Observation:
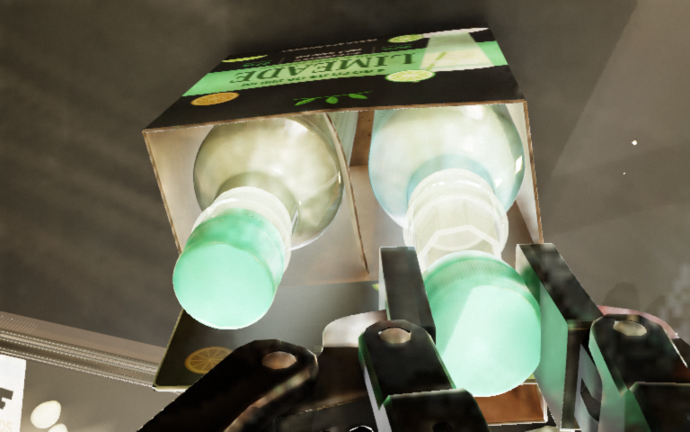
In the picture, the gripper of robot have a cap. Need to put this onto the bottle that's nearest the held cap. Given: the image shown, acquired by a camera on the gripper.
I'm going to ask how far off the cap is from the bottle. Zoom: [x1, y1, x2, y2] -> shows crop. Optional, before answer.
[360, 180, 600, 420]
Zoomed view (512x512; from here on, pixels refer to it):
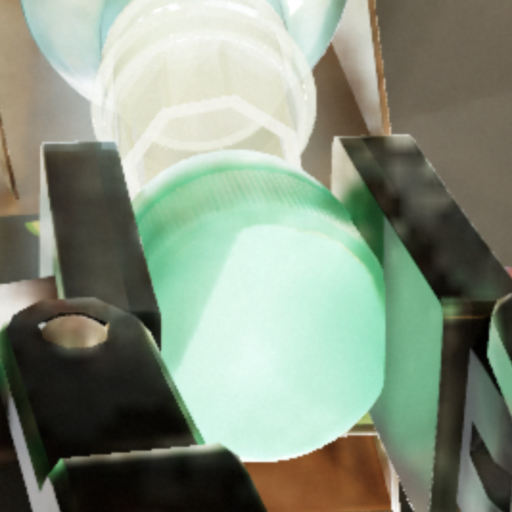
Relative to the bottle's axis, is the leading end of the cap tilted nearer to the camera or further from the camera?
Further
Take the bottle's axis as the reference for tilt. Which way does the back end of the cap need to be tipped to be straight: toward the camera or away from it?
The back end needs to be tipped away from the camera.
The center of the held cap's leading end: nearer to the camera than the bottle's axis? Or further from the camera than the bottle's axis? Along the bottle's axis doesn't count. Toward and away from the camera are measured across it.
Further
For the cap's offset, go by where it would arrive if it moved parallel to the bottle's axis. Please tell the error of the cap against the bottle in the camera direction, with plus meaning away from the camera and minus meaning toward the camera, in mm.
+1.9 mm
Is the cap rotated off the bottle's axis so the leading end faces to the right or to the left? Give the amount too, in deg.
6 deg left
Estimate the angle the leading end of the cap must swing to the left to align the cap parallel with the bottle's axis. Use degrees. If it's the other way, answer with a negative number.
-6
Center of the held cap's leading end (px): (229, 266)
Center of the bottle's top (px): (214, 178)
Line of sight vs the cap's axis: 22 deg
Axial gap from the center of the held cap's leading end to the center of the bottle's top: 16.1 mm
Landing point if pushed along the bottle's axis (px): (218, 193)
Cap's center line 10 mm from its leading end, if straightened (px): (237, 317)
